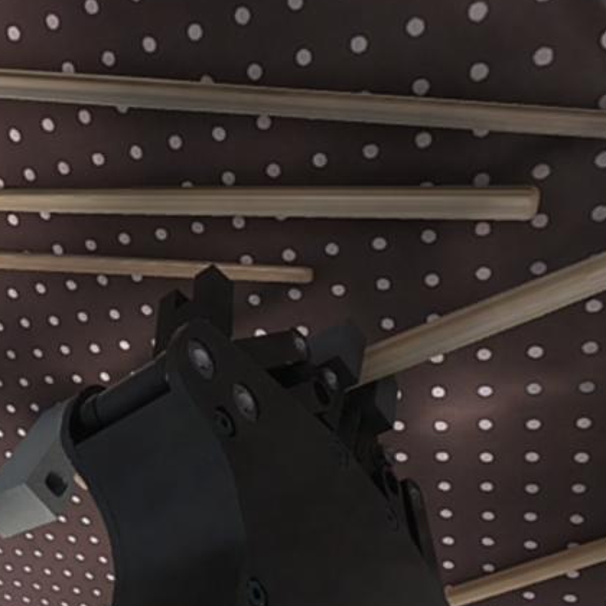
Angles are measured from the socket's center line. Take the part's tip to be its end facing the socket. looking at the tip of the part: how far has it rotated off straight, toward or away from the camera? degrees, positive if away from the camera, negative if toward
+4°

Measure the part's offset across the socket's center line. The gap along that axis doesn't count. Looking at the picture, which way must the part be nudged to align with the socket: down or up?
Up

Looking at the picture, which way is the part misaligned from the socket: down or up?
Down

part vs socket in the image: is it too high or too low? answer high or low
low

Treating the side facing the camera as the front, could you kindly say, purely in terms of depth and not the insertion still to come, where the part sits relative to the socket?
In front of it

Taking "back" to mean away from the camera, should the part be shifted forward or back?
back

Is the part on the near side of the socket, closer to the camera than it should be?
Yes
